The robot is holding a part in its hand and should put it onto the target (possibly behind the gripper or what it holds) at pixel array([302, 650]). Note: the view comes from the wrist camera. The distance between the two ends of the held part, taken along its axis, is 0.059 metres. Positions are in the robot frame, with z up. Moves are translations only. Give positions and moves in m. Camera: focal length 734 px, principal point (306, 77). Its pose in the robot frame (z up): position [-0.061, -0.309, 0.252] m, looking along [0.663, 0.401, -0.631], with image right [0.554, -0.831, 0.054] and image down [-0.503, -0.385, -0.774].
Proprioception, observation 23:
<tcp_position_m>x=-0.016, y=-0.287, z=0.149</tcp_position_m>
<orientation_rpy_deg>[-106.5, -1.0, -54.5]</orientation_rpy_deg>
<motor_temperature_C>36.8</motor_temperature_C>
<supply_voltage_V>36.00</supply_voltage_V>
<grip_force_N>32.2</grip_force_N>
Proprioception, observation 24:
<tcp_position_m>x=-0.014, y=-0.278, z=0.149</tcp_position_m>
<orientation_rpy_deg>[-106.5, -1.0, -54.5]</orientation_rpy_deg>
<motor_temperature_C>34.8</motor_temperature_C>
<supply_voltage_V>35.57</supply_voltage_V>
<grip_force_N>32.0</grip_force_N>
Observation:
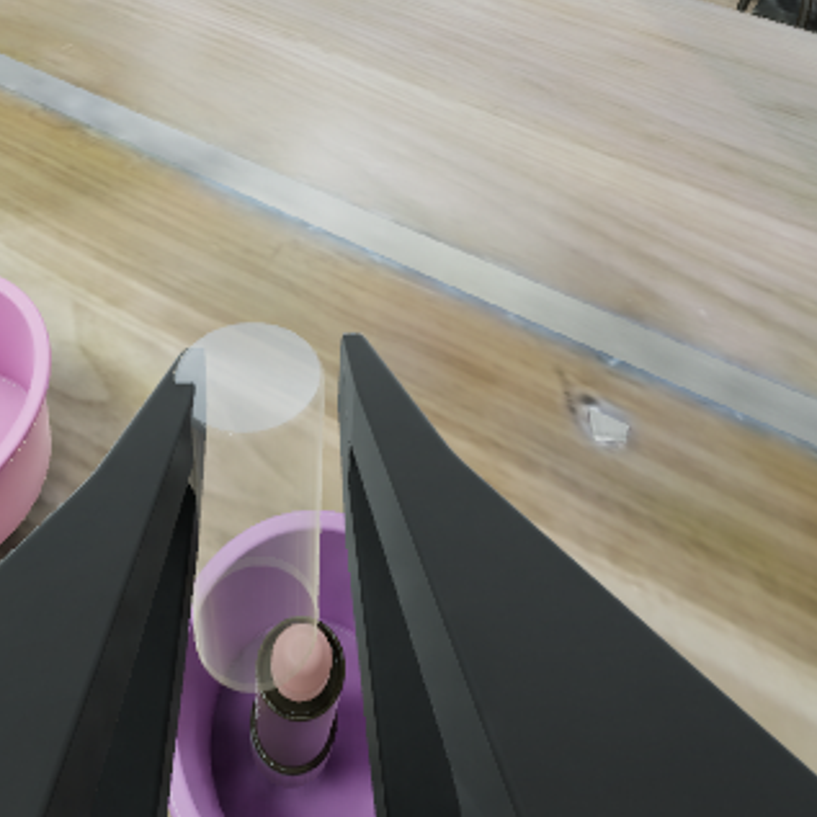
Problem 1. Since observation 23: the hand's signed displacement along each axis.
x=0.002, y=0.009, z=0.000
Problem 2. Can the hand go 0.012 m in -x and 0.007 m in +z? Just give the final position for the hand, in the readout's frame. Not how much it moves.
x=-0.026, y=-0.278, z=0.156
